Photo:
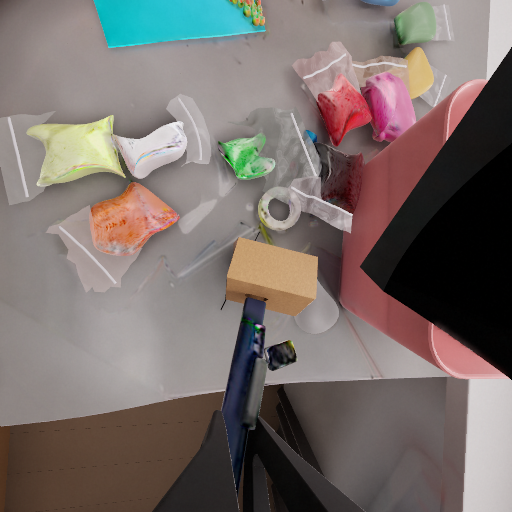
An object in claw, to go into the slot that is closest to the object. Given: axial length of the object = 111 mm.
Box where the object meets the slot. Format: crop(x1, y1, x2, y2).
crop(170, 250, 320, 400)
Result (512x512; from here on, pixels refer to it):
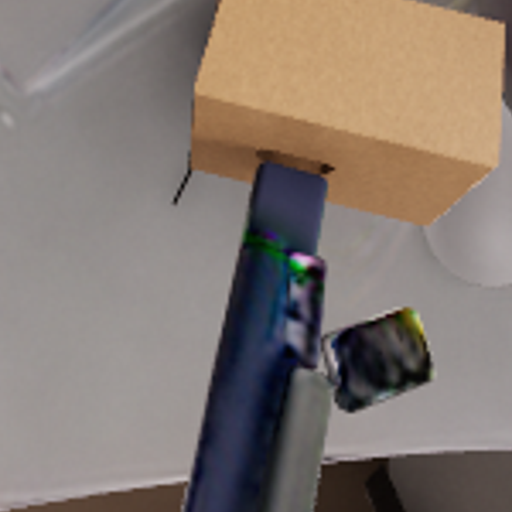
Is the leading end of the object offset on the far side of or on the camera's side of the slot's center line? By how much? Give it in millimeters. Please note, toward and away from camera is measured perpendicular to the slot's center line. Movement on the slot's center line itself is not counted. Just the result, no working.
Camera's side, 3.2 mm
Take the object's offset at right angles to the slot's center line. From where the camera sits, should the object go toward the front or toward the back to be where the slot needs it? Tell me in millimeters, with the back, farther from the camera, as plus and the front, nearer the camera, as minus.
+3.2 mm
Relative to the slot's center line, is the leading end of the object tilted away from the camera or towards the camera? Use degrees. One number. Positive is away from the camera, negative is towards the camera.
3.0
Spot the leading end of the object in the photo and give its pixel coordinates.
[293, 170]
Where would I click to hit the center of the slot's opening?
[295, 162]
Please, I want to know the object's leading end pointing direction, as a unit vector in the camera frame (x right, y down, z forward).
[0.19, -0.79, 0.58]
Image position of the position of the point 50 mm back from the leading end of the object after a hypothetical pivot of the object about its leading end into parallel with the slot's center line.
[230, 471]
